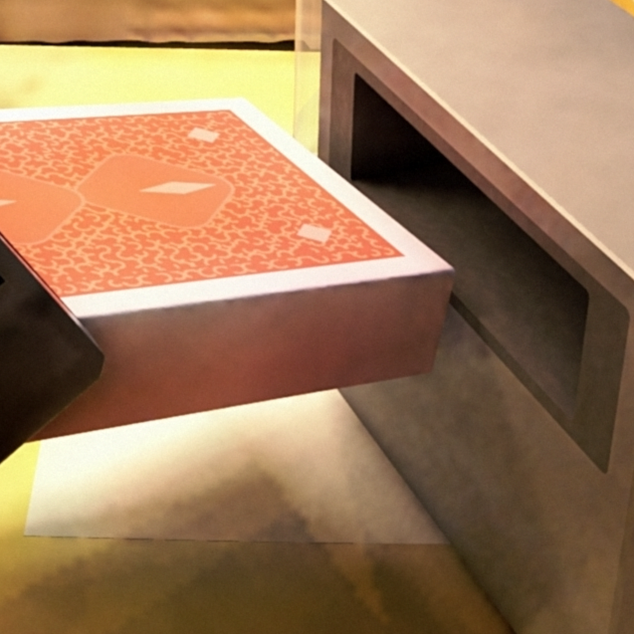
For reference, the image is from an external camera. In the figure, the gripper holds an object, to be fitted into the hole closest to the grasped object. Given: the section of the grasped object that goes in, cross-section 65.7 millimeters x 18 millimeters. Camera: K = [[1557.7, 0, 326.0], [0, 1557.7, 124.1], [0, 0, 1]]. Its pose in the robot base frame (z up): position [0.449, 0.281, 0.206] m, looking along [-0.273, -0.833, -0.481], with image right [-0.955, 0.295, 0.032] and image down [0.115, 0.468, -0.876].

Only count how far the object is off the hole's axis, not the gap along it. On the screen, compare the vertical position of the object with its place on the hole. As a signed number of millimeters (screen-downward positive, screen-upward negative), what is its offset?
-5.0 mm

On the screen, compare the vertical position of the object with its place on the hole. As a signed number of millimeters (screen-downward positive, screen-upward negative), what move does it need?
+5.0 mm

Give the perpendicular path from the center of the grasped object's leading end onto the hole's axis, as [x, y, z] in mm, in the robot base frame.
[-3.8, 28.2, 14.3]

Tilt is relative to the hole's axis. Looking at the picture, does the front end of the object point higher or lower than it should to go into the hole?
lower

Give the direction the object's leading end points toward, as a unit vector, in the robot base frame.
[-0.96, -0.23, -0.18]

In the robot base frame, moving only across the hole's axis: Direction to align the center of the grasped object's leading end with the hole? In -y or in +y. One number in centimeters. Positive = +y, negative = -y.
+2.82

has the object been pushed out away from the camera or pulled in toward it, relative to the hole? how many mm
pushed out away from the camera, 31.5 mm

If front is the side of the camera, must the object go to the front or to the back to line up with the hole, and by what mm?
To the front, 31.5 mm.

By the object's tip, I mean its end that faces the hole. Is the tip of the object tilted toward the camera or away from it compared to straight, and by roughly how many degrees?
Away from the camera, 11°

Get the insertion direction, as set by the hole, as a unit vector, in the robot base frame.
[-0.99, -0.13, 0.00]

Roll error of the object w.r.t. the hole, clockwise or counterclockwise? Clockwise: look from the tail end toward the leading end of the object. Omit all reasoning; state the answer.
counterclockwise

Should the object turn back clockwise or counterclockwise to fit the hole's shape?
clockwise
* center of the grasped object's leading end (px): [331, 222]
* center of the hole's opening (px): [453, 228]
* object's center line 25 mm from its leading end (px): [196, 237]
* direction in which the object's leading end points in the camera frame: [0.84, -0.06, 0.54]
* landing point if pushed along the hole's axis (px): [363, 215]
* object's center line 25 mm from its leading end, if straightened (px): [187, 254]
